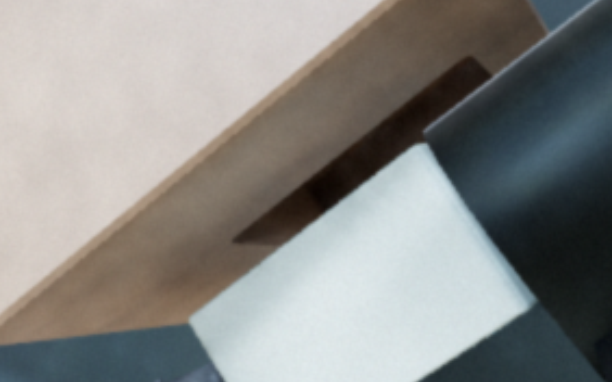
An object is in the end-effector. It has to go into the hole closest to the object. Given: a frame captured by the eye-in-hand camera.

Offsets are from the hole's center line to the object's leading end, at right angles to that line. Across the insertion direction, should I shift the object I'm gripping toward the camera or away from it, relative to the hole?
I should shift it away from the camera.
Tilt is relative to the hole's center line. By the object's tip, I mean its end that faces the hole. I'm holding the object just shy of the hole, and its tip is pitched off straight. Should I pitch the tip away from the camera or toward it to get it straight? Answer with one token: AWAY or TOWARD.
AWAY
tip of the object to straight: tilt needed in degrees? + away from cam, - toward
+6.6°
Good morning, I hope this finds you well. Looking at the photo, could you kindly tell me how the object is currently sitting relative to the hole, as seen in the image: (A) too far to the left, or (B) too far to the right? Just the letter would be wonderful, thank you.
A
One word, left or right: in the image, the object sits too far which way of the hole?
left
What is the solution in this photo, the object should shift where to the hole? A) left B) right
B
